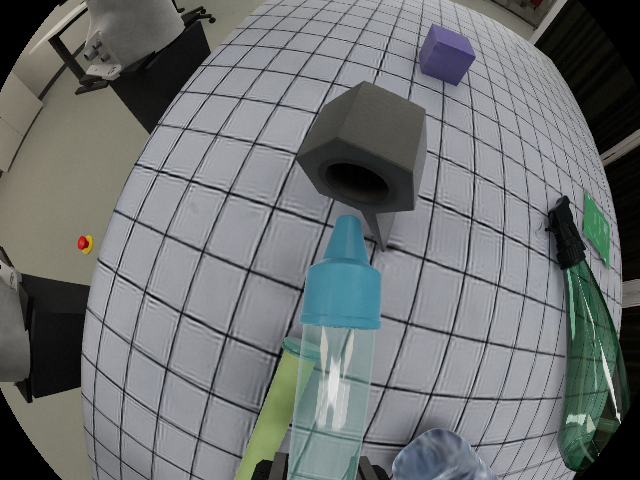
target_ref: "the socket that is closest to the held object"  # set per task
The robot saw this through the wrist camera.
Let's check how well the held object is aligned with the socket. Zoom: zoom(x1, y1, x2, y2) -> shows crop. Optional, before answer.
zoom(130, 70, 460, 400)
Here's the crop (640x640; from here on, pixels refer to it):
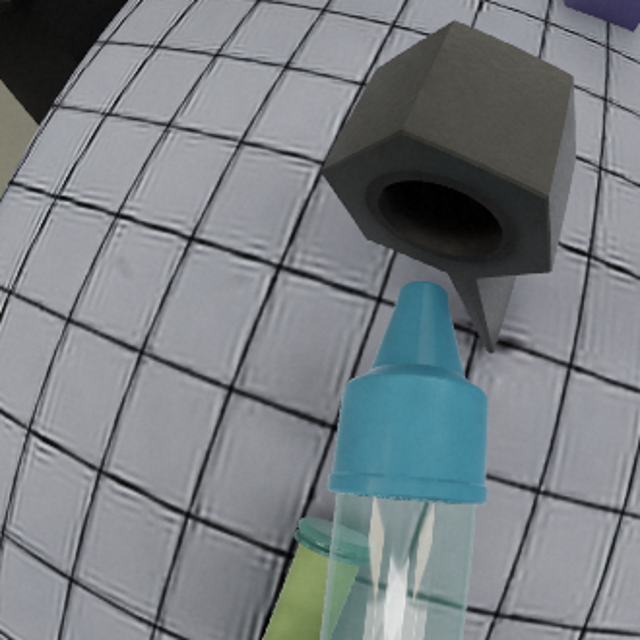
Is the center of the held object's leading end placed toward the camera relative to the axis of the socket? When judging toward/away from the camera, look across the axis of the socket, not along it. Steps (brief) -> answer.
Leading end at [423, 290], socket at [439, 221]
Gap along the axis ≈ 9.0 mm
Pushed straight in, it lands at [435, 257]
Its miss has a component of 34.8 px away from the camera
Scale that way ≈ 1.99 px/mm
Offset = 34.8 / 1.99 = 17.5 mm
So: No
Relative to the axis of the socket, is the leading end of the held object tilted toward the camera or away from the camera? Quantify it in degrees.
Away, 7°
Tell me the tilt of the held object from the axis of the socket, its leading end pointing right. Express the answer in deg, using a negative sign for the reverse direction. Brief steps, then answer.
Leading end at [423, 290]
50 mm back along its center line: [405, 509]
If it were straight, that would be at [345, 494]
The difference has a component of 59.7 px right
At about 4.69 px/mm, that's 59.7 / 4.69 = 12.7 mm
Its tail end leans asin(12.7 / 50) = 15° that way, so its leading end points left
So: -15
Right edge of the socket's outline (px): [500, 245]
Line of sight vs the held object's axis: 64°
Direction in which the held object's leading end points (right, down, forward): [0.11, -0.93, 0.36]
